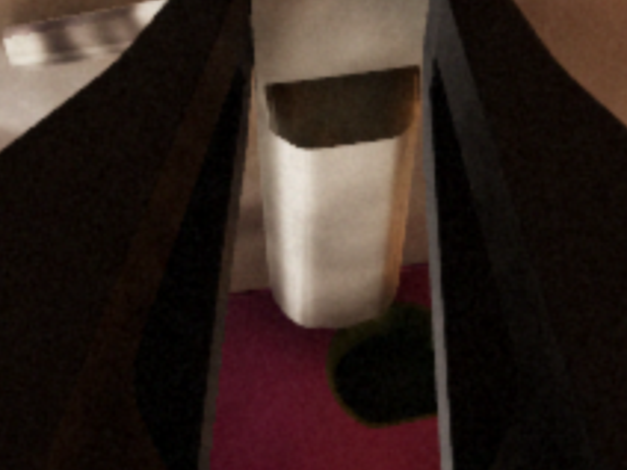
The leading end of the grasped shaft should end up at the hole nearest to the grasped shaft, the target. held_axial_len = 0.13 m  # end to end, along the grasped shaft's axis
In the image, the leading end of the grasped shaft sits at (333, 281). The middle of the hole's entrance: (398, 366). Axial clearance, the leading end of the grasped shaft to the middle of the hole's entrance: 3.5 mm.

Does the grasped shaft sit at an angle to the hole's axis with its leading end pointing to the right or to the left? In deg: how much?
0°

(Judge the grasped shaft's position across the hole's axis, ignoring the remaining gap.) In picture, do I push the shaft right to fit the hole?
Yes

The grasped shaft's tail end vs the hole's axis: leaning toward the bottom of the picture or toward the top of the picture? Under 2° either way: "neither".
up

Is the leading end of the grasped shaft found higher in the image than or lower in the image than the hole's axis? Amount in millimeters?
higher, 13.1 mm

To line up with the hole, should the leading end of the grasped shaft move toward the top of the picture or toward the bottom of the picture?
down

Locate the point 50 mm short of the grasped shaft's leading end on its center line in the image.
(337, 89)

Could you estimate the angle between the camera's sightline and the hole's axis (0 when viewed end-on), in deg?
12°

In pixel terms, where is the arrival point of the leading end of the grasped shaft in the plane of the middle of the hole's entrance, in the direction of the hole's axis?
(333, 287)

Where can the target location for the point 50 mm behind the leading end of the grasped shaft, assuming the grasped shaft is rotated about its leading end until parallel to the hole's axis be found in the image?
(336, 160)
